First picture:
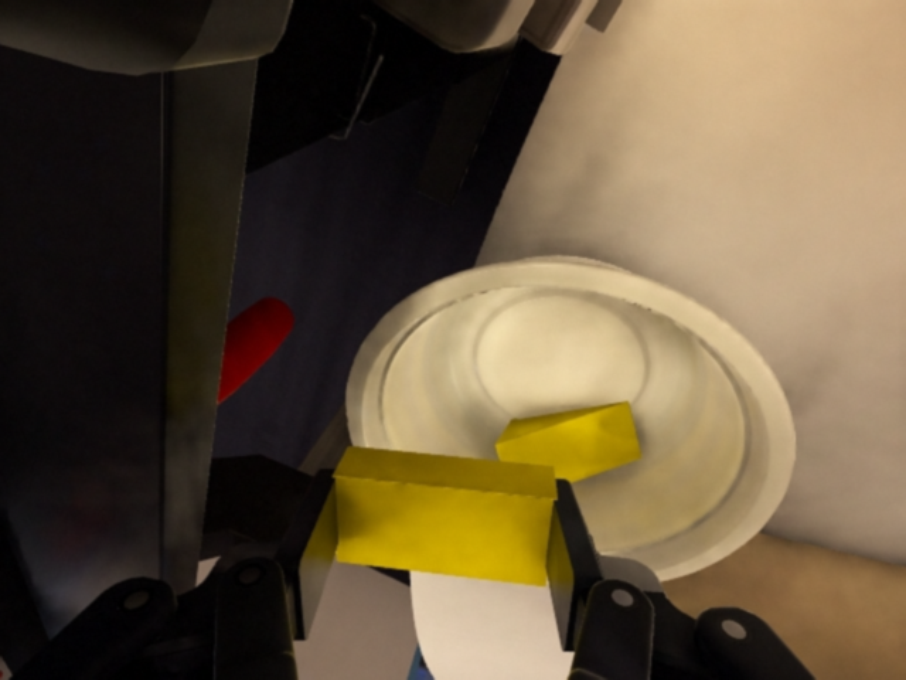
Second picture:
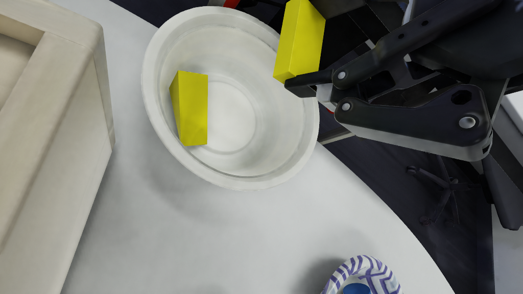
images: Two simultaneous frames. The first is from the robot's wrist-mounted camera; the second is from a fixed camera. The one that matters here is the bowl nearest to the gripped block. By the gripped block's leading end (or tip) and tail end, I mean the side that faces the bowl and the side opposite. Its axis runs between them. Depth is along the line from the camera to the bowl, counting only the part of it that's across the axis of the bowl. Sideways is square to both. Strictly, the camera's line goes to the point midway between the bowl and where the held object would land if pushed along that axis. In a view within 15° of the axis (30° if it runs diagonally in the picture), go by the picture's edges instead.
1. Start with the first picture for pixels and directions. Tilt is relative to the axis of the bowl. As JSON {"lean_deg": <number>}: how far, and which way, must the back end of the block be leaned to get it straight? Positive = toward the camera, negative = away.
{"lean_deg": -14}

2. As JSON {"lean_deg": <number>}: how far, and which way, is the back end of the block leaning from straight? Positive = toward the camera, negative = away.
{"lean_deg": 14}

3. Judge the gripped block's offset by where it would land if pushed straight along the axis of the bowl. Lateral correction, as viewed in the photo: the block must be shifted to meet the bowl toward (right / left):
Right

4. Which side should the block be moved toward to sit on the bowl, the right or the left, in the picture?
right

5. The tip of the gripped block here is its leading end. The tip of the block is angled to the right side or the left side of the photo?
It is angled to the left side.

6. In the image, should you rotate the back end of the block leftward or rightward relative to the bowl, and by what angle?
Leftward, 6°

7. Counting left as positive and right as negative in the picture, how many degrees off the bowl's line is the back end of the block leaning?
-6°

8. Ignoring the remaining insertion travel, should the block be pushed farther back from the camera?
Yes.

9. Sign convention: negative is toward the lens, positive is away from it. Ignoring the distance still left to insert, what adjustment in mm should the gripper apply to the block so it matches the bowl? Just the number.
12.2

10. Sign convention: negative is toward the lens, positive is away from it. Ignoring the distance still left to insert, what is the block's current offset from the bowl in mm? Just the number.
-12.2
